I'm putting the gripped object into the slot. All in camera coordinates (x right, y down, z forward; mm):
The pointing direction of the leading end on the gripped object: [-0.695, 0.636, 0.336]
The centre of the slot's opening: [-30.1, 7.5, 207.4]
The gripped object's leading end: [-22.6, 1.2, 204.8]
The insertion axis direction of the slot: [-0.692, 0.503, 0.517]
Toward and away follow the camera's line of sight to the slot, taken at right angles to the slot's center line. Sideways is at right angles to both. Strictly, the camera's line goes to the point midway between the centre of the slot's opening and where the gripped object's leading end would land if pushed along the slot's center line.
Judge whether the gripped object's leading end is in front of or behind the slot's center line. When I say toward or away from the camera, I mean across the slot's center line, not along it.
Behind
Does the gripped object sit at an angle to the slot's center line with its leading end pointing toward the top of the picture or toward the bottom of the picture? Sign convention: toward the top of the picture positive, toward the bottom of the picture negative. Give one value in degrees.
-5
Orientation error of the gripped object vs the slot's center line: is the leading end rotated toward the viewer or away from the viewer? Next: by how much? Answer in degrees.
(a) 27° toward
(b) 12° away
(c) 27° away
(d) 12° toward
d
